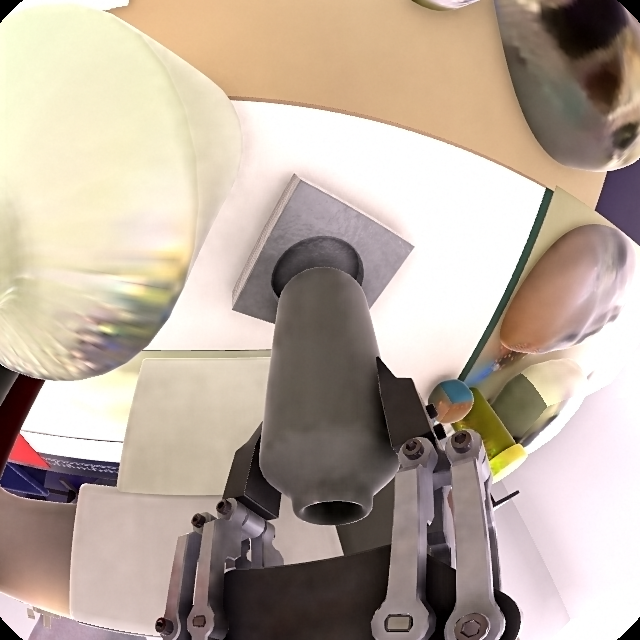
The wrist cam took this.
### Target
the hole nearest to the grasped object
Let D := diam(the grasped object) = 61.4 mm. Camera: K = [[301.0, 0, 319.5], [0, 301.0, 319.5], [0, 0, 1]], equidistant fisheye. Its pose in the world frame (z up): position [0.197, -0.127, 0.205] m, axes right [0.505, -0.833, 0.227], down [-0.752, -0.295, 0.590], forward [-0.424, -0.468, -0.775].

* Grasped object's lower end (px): (322, 307)
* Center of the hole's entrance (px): (318, 280)
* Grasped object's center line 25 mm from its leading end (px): (323, 325)
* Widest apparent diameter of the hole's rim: 95 px
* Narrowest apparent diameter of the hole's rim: 80 px
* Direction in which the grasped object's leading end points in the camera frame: [-0.02, -0.51, 0.86]
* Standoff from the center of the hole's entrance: 10 mm
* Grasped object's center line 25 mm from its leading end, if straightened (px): (331, 328)
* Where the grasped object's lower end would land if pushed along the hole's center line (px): (319, 299)
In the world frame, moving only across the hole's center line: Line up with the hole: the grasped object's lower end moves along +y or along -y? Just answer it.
+y
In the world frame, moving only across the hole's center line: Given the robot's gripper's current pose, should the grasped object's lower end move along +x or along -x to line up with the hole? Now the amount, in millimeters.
14 mm +x
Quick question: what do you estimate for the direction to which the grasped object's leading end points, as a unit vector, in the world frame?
[0.01, -0.24, -0.97]
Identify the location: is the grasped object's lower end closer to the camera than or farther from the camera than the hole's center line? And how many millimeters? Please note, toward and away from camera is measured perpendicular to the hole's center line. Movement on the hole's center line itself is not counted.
15 mm farther
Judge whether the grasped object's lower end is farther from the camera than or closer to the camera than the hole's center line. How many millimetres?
15 mm farther
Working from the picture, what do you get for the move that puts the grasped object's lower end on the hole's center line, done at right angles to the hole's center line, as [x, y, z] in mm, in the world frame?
[13.7, 8.7, 0.0]
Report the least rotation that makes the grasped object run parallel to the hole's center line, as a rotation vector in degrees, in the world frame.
[14, 1, 0]
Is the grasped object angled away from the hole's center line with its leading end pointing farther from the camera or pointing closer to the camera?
Farther
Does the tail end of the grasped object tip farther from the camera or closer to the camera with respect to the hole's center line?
Closer
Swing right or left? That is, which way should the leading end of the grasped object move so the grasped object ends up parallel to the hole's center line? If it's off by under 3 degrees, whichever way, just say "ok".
Left
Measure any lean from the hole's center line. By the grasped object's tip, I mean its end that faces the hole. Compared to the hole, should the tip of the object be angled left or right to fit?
Left.
